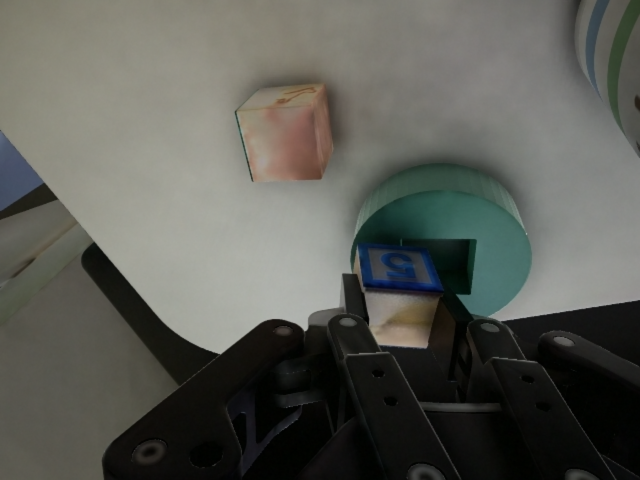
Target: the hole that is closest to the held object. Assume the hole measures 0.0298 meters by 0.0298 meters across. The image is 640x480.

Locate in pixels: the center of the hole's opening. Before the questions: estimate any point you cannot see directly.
(436, 267)
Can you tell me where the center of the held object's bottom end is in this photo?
(386, 273)
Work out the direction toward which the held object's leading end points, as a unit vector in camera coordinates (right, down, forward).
[0.01, -0.52, 0.86]
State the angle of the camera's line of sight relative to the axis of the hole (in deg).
39
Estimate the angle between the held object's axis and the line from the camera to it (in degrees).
37
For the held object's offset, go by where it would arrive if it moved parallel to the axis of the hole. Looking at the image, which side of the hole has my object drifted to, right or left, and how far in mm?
Left, 20.6 mm
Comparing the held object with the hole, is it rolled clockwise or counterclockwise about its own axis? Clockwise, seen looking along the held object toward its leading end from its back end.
Clockwise
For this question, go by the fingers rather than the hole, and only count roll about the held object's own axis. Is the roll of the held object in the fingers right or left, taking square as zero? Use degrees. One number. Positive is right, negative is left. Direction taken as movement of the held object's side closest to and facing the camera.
+2
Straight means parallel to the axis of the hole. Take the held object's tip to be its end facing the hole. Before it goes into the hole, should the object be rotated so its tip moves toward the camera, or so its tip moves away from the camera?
It should be rotated so its tip moves toward the camera.
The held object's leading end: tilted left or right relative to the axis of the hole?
Left
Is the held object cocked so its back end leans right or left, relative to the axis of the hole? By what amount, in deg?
11° right
